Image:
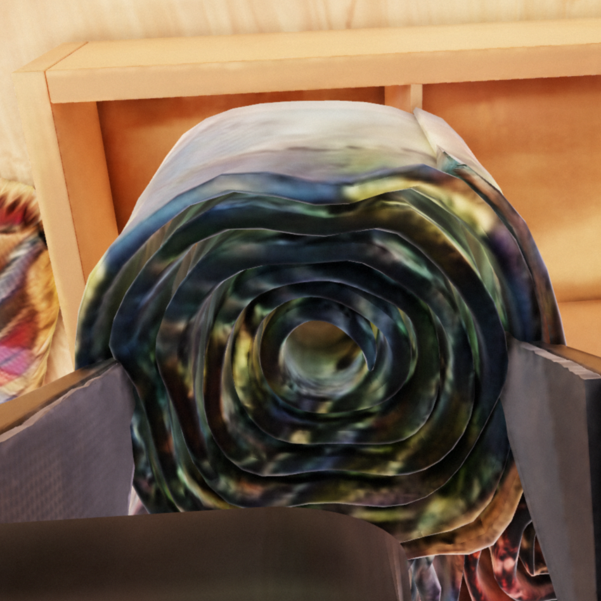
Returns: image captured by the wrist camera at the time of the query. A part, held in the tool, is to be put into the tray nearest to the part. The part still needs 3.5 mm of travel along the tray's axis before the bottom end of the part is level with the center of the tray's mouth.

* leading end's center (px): [322, 262]
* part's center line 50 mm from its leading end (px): [325, 366]
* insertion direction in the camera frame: [-0.10, -0.42, 0.90]
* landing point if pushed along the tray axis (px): [321, 256]
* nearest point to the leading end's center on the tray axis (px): [249, 265]
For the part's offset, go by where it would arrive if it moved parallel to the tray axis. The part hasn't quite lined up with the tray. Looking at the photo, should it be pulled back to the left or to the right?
It should be pulled back to the left.
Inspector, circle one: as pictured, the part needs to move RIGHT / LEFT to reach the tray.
Left
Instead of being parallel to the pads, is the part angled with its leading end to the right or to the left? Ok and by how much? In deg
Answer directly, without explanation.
right, 1 deg
